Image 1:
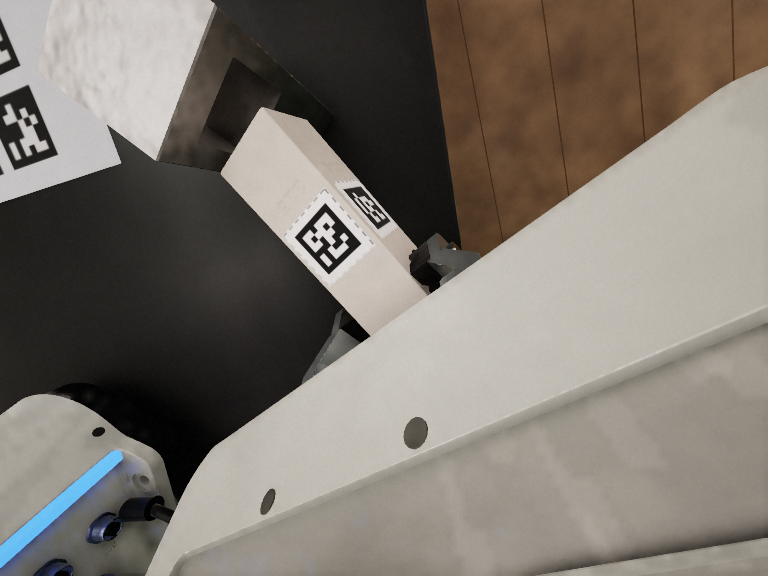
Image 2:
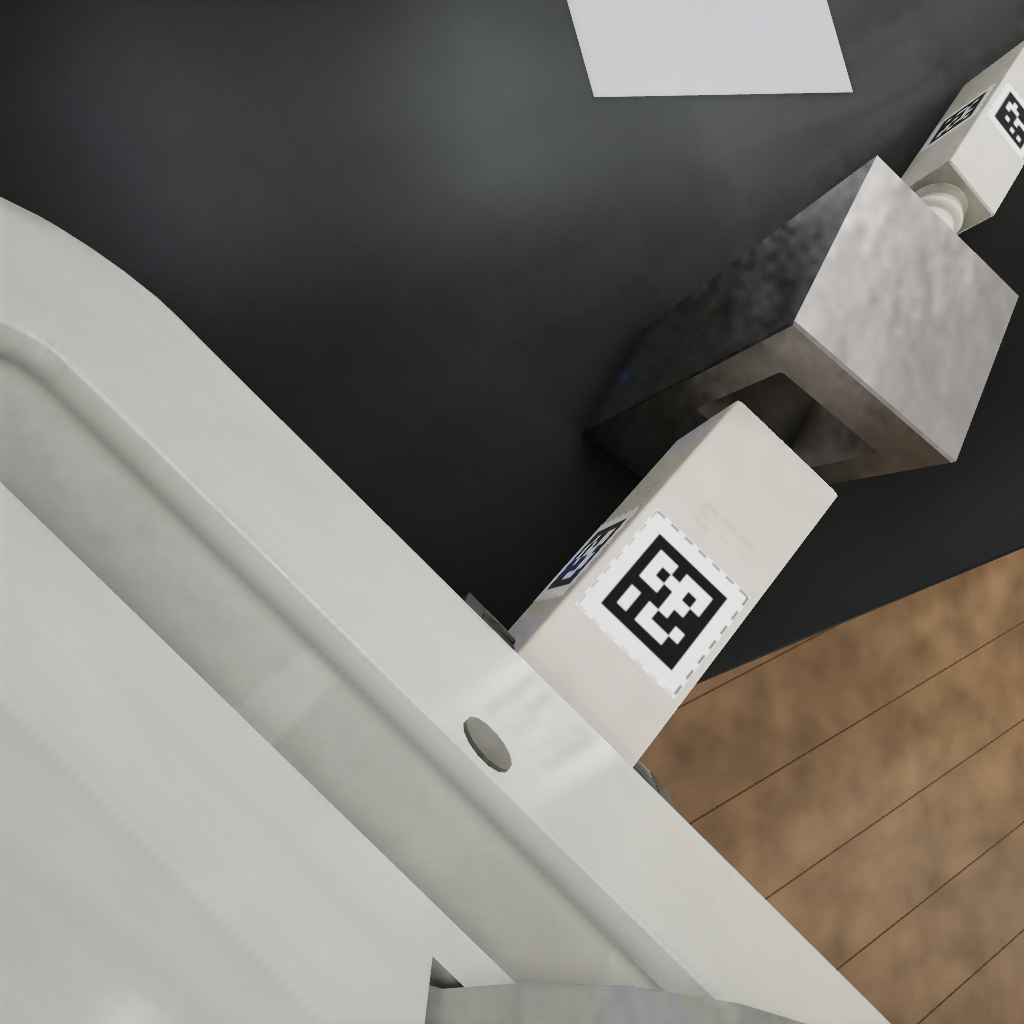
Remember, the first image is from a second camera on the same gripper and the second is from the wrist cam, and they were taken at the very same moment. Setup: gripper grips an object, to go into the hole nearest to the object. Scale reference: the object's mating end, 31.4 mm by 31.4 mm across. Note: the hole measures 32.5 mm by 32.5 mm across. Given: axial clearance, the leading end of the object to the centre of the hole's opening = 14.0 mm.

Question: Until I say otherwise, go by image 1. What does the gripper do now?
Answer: Swing the object's back end 12 deg up in the image and 4 deg closer to the camera, pivoting on its leading end. Twist it 9 deg clockwise, as seen from its back end. Shift the object 3.8 mm up in the image. Then slide it straight in.
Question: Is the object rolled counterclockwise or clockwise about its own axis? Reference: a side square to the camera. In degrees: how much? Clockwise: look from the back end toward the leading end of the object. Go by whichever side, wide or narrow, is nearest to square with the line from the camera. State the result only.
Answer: Counterclockwise, 25 deg
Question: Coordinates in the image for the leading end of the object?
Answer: (265, 144)
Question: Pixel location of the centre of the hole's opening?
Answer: (242, 116)
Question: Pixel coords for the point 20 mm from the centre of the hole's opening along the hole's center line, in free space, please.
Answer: (282, 145)
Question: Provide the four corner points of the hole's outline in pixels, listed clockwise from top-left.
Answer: (233, 56), (281, 92), (249, 158), (196, 143)
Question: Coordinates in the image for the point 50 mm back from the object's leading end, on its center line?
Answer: (347, 237)
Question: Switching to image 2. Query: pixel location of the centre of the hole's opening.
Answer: (779, 429)
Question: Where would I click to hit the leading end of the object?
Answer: (750, 464)
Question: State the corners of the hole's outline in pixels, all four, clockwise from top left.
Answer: (695, 409), (781, 371), (878, 452), (778, 474)
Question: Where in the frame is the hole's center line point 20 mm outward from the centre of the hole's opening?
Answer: (749, 492)
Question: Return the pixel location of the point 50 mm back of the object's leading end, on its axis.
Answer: (628, 612)
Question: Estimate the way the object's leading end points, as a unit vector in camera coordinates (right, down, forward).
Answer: [0.67, -0.70, 0.27]
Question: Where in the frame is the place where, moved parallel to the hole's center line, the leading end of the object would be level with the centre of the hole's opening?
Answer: (772, 420)
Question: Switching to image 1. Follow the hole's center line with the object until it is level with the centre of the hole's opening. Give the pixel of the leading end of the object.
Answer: (237, 123)
